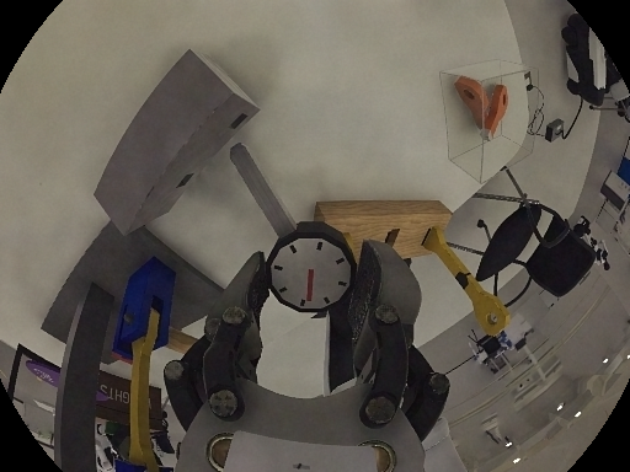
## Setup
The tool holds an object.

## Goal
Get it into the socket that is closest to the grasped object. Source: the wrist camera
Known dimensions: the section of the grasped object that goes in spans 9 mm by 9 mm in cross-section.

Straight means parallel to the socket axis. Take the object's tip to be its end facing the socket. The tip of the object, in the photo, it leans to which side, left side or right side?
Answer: right
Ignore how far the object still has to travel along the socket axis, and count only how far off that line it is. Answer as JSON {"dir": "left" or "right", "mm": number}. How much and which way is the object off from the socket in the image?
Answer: {"dir": "left", "mm": 8.5}
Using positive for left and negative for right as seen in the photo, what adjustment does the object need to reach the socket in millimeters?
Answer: -8.5 mm
